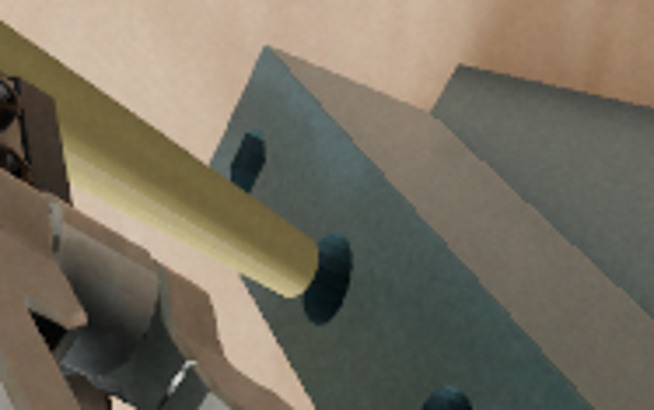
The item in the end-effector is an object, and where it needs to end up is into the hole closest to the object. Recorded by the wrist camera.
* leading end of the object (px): [296, 266]
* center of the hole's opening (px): [326, 278]
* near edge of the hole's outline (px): [349, 286]
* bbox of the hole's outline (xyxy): [302, 232, 351, 325]
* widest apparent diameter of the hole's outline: 95 px
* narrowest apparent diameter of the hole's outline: 45 px
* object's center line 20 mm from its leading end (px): [193, 203]
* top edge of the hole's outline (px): [339, 232]
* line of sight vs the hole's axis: 61 degrees
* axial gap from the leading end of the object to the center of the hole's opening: 6.1 mm
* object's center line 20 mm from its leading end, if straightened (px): [173, 219]
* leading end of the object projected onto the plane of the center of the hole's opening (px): [333, 280]
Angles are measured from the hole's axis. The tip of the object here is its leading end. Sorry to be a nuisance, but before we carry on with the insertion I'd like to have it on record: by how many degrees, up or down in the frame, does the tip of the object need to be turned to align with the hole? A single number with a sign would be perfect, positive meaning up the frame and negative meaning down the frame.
+8°
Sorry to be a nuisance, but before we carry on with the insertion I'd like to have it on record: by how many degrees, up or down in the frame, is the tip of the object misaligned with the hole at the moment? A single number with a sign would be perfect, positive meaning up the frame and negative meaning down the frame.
-8°
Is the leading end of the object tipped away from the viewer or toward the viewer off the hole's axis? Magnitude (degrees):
11 degrees away
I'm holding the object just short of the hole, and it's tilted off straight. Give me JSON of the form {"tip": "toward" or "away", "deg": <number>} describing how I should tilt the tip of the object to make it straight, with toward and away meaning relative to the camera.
{"tip": "toward", "deg": 11}
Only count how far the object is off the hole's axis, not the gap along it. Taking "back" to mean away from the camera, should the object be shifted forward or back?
back
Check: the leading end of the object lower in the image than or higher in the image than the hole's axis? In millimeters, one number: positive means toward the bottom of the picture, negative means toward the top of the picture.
0.0
